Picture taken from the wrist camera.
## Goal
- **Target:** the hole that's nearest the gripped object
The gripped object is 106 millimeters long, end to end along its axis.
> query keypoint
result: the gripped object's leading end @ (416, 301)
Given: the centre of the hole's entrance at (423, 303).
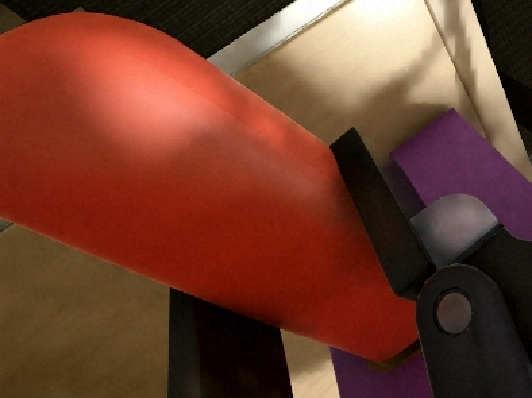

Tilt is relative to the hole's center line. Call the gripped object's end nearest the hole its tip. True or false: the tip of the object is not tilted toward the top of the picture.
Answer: False

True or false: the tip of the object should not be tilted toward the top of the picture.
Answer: True

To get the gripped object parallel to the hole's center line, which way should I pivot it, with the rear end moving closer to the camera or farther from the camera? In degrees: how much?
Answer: 4 degrees closer
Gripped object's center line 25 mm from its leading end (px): (367, 274)
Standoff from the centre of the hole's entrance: 3.9 mm
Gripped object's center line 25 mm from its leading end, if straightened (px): (375, 271)
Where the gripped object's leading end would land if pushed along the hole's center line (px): (422, 305)
